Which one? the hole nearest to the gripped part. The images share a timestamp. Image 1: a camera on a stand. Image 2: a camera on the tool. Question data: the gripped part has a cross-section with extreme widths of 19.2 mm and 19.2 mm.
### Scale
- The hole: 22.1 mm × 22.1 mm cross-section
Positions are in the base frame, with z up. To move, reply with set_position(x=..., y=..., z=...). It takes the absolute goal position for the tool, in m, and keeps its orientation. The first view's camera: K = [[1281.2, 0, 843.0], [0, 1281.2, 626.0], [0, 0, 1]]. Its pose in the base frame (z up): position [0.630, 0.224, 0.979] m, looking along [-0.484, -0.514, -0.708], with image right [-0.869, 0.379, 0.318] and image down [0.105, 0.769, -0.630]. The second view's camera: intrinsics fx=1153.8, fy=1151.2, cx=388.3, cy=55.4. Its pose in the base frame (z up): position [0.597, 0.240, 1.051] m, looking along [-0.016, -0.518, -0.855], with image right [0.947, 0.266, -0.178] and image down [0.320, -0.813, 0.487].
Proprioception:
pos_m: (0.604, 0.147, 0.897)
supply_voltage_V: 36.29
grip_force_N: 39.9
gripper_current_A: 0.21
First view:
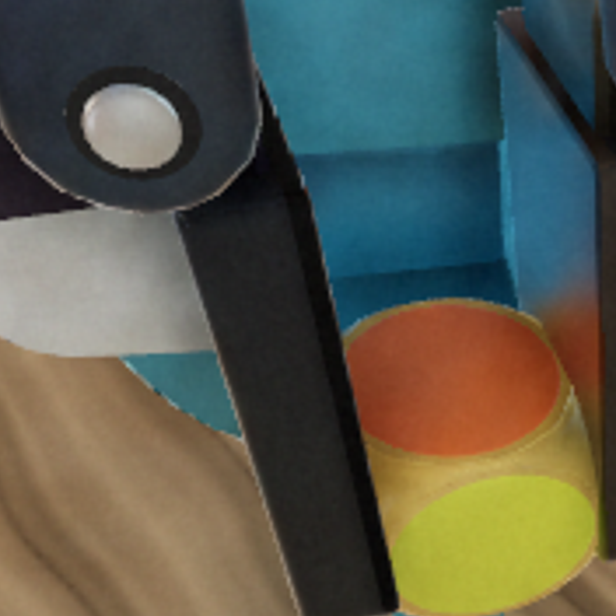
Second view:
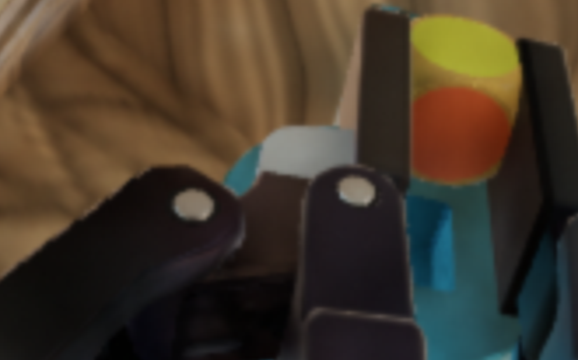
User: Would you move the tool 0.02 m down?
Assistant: set_position(x=0.604, y=0.147, z=0.877)
